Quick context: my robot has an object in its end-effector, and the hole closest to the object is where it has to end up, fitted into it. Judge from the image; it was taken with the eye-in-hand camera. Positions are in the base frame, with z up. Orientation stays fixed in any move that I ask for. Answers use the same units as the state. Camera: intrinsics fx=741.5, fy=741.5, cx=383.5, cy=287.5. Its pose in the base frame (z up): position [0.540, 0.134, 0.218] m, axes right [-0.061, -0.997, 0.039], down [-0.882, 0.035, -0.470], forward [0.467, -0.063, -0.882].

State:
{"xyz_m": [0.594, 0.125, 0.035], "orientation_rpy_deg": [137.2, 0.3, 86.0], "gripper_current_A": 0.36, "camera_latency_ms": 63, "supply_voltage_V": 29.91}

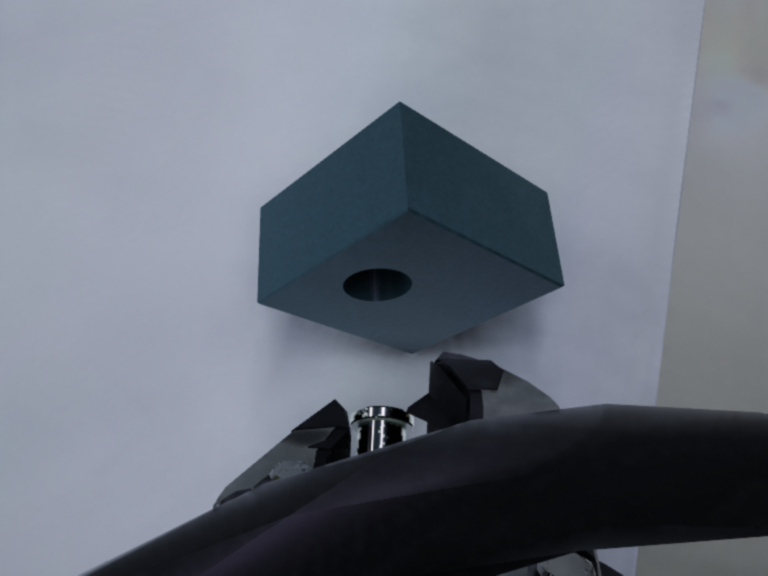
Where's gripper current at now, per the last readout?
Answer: 0.36 A

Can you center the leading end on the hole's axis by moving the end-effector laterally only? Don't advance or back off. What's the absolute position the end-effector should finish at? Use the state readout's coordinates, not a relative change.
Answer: [0.594, 0.125, 0.043]
